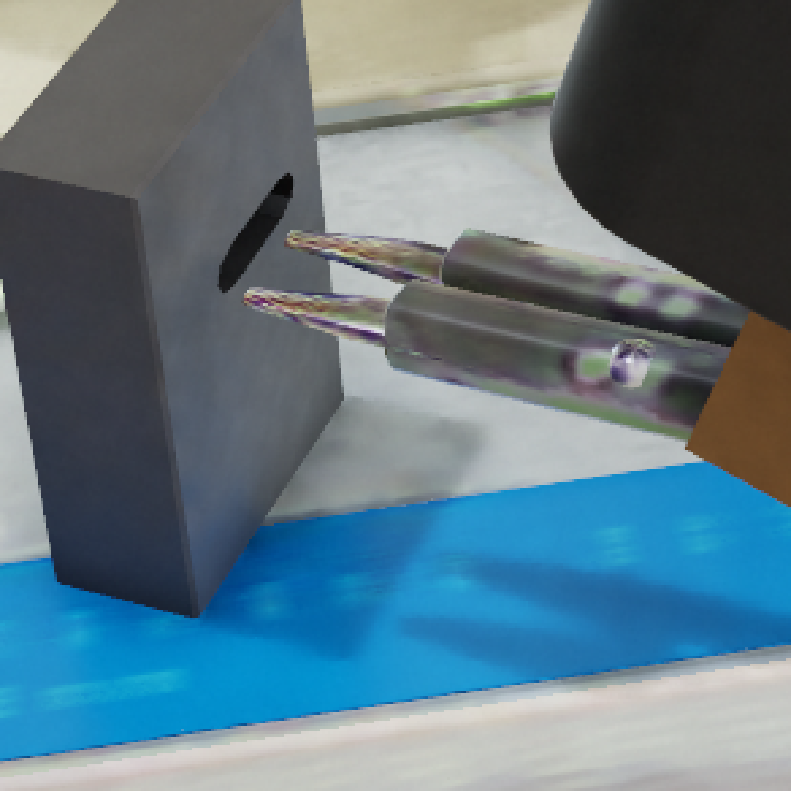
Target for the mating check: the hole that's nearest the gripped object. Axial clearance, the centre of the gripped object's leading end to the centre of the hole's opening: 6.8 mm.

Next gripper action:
Move the gripped object 3 mm toward the top of the picture and 12 mm away from the viewer. Then push it straight in.
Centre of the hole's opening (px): [256, 232]
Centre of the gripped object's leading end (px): [266, 266]
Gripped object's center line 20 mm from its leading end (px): [447, 307]
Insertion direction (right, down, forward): [-0.92, -0.21, 0.32]
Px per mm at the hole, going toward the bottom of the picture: 9.5
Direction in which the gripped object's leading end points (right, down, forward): [-0.92, -0.22, 0.32]
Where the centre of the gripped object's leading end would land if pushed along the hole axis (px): [206, 252]
